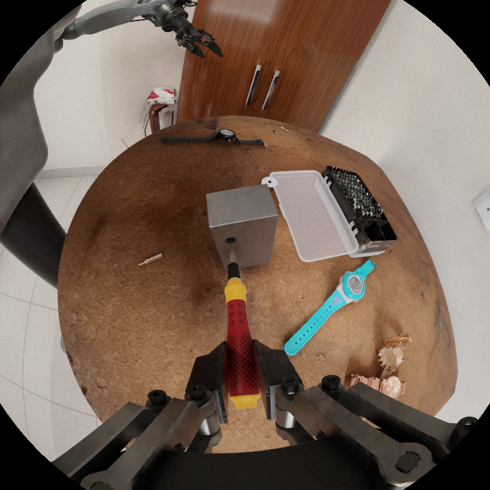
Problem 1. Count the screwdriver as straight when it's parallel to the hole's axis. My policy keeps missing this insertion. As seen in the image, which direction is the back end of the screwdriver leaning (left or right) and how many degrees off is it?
Left, 4.3 degrees
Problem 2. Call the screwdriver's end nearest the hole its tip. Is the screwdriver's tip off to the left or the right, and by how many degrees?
The right, 4.3°
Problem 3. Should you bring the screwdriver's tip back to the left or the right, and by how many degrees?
The left, 4.3°
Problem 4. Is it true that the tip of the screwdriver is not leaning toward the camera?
Yes
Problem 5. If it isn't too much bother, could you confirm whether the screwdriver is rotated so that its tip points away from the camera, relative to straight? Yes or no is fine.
Yes
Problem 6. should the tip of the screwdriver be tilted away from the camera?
no
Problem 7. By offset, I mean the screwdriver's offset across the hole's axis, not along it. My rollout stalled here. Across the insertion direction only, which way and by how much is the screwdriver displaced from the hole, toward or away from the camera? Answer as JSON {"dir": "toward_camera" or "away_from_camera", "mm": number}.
{"dir": "away_from_camera", "mm": 8.8}
